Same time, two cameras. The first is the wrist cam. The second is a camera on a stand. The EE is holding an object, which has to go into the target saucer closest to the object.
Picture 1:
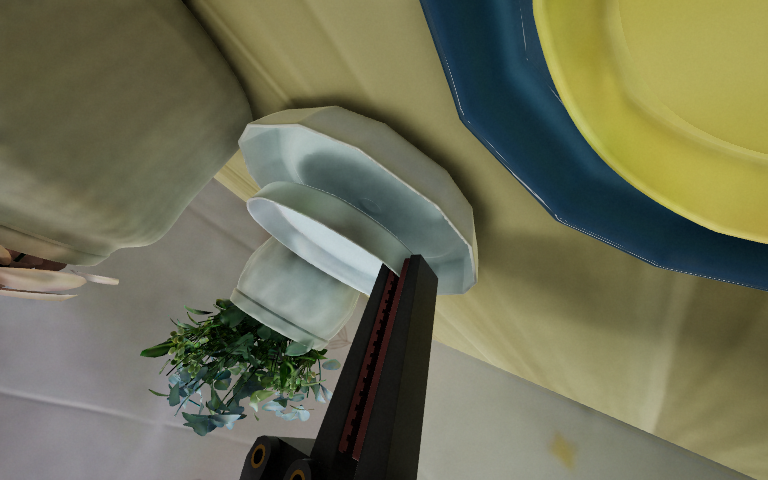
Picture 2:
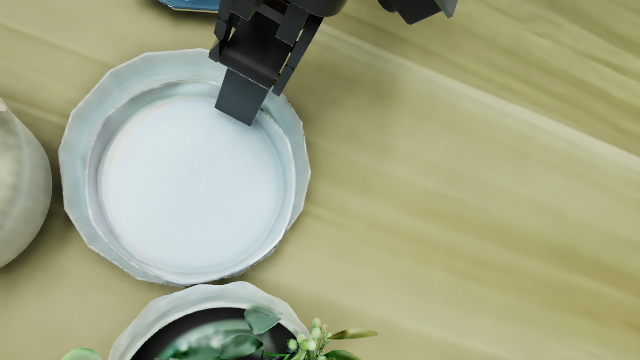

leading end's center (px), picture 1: (347, 239)
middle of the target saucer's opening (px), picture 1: (353, 232)
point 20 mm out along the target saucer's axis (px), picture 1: (333, 261)
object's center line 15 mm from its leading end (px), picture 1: (334, 260)
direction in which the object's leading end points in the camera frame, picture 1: [0.46, -0.81, 0.35]
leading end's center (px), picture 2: (194, 182)
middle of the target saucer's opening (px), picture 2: (191, 162)
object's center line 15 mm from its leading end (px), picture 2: (195, 178)
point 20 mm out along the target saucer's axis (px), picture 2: (191, 155)
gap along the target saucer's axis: 2 mm
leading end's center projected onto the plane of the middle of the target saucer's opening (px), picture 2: (194, 183)
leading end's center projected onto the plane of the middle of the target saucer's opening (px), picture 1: (349, 237)

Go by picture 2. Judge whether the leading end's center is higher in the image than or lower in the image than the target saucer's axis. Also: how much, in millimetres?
lower, 12 mm

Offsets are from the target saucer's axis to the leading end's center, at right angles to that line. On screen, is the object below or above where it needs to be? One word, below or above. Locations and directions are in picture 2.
below

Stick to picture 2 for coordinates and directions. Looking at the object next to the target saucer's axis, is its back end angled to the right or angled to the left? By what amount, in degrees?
right, 1.2 degrees

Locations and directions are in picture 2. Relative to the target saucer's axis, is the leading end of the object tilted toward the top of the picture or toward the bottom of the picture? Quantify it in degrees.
up, 0.2 degrees

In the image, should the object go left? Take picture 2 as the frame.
Yes
